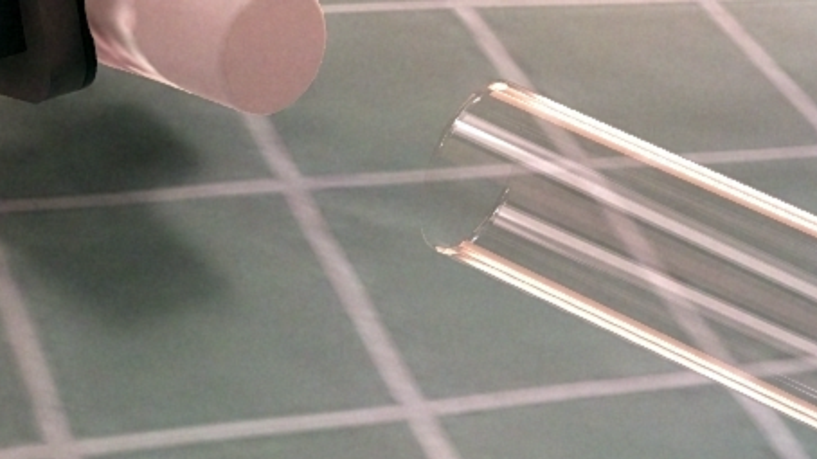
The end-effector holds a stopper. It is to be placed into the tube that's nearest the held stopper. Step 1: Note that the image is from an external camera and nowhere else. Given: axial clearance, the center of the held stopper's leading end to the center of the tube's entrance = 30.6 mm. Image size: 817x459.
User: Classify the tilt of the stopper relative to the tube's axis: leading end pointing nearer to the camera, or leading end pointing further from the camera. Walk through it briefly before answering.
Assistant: Leading end at x=275, y=50
10 mm back along its center line: x=219, y=25
If it were straight, that would be at x=206, y=19
The difference has a component of 11.9 px further from the camera
At about 4.86 px/mm, that's 11.9 / 4.86 = 2.4 mm
Its back end leans asin(2.4 / 10) = 14° that way, so its leading end points nearer to the camera
Answer: nearer

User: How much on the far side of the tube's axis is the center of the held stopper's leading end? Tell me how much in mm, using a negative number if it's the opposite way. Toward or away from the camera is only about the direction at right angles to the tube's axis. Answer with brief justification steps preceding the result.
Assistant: Leading end at x=275, y=50, tube at x=472, y=165
Gap along the axis ≈ 30.6 mm
Pushed straight in, it lands at x=498, y=150
Its miss has a component of 17.6 px further from the camera
Scale that way ≈ 4.13 px/mm
Offset = 17.6 / 4.13 = 4.3 mm
Answer: +4.3
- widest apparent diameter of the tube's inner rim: 169 px
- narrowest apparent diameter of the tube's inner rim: 76 px
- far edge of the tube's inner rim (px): x=506, y=180
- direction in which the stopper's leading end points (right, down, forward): [0.73, 0.37, -0.58]
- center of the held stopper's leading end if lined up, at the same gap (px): x=247, y=63
